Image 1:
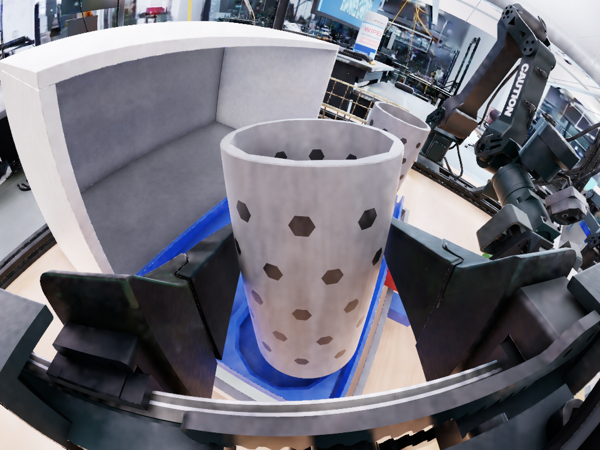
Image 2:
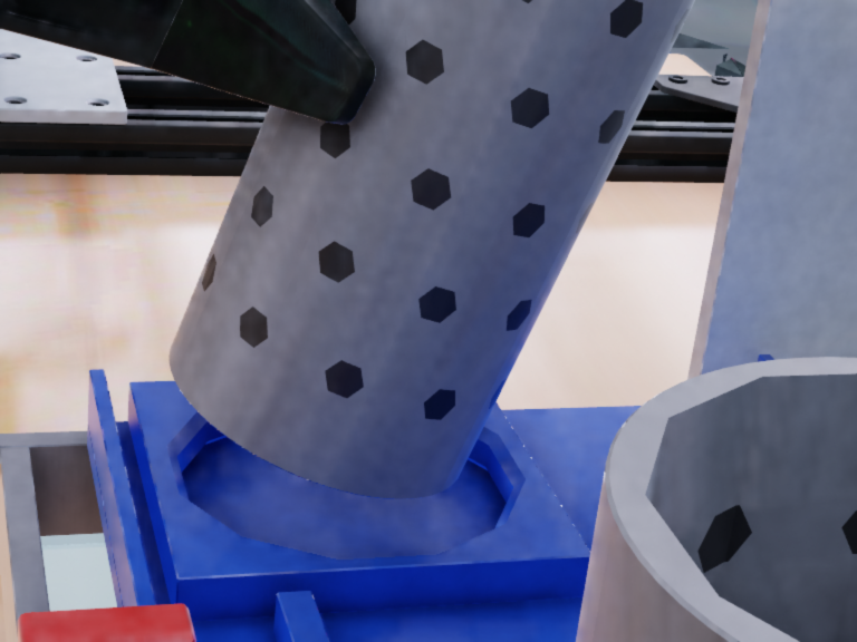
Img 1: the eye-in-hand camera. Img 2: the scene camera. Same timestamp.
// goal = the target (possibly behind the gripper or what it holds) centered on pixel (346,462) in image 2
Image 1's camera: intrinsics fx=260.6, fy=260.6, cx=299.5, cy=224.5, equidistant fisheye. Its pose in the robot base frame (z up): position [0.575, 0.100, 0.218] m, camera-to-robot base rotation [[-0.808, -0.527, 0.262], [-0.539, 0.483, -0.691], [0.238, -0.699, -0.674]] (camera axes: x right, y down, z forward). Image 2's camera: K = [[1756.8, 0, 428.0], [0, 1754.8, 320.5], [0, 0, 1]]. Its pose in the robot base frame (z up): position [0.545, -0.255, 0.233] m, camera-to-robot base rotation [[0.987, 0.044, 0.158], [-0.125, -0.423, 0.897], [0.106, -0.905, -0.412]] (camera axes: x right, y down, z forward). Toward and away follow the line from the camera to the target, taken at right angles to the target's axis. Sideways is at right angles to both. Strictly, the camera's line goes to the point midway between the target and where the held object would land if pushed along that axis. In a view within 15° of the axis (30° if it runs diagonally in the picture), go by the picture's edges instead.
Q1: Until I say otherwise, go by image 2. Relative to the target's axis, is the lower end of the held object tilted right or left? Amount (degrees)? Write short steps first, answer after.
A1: Lower end at (317, 406)
50 mm back along its center line: (425, 168)
If it were straight, that would be at (341, 149)
The difference has a component of 85.8 px right
At about 5.78 px/mm, that's 85.8 / 5.78 = 14.8 mm
Its top leans asin(14.8 / 50) = 17° that way, so its lower end points left
=> 17° left
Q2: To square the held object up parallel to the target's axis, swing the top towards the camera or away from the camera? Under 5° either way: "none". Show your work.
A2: If it were straight, the held object would be seen about 63° from end-on
It's seen about 65° from end-on
Its top leans 65 - 63 = 2° away from the camera, so its lower end points towards the camera
=> none
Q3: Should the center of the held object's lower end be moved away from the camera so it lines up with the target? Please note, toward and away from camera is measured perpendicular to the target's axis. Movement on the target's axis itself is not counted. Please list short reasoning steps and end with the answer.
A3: Image 2: lower end at (317, 406), target at (346, 462)
Image 1: lower end at (307, 332), target at (290, 337)
Let g be the gap along the axis, d the offset away from image 2's camera, and s the offset to the right in image 2
s ≈ -6.3 mm
In image 2 it looks 9.8 mm out along the axis: 0.87 g + 0.49 d + 0.01 s = 9.8
In image 1 it looks 7.5 mm out along the axis: 0.41 g - 0.89 d + 0.21 s = 7.5
Solving: g = 13.4 mm, d = -3.7 mm
=> yes
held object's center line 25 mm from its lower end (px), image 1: (308, 305)
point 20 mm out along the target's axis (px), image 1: (297, 325)
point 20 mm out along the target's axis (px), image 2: (356, 368)
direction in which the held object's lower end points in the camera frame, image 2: [-0.40, 0.84, 0.36]
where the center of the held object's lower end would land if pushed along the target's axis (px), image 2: (312, 469)
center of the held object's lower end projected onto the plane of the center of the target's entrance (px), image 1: (301, 340)
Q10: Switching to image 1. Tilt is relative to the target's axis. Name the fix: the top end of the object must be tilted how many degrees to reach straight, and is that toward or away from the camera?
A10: 2 degrees toward the camera
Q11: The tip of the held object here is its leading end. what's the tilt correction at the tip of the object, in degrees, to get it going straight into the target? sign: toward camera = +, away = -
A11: -2°
